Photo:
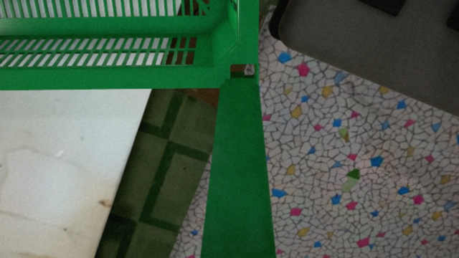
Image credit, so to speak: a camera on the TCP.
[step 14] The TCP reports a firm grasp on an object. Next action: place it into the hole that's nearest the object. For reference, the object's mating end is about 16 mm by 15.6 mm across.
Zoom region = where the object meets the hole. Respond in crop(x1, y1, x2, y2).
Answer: crop(170, 20, 290, 140)
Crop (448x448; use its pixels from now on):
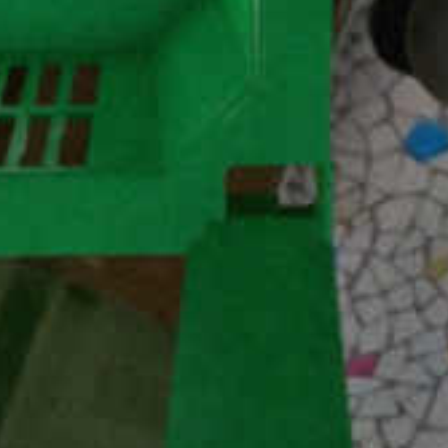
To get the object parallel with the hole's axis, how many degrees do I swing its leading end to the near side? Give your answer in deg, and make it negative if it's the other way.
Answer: 0
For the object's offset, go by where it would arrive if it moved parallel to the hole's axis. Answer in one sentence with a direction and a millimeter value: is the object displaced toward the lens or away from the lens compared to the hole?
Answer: It is displaced 5 mm toward the lens.
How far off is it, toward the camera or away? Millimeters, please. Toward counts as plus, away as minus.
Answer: +5 mm
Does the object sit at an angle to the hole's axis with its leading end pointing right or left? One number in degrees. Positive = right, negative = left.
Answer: +1
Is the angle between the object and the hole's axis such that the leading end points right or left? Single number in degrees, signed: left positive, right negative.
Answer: -1
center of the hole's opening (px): (274, 213)
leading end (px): (263, 269)
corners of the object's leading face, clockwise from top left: (205, 218), (318, 216), (319, 319), (209, 321)
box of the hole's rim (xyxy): [223, 164, 325, 260]
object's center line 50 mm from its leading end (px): (262, 441)
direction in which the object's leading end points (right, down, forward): [0.02, -0.46, 0.89]
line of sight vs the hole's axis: 20°
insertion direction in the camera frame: [0.01, -0.45, 0.89]
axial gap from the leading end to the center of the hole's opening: 35 mm
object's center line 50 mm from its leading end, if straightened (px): (270, 437)
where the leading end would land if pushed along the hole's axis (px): (259, 186)
